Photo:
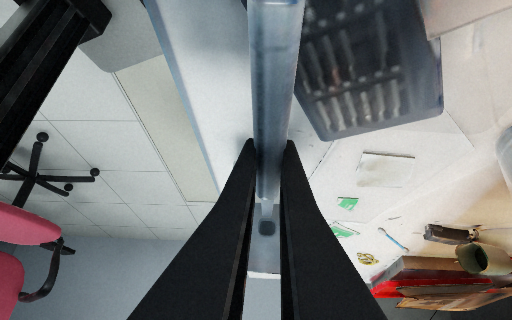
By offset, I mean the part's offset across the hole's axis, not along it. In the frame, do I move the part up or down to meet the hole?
down

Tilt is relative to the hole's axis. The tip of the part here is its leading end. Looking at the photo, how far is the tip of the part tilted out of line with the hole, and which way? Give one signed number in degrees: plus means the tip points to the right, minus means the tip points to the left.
-2°

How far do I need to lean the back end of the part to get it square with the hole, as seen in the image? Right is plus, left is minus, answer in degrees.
-2°

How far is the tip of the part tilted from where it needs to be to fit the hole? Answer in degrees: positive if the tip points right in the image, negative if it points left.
-2°

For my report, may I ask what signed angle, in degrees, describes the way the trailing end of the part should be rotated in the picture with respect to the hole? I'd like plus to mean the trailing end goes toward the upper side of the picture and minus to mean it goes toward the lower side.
-10°
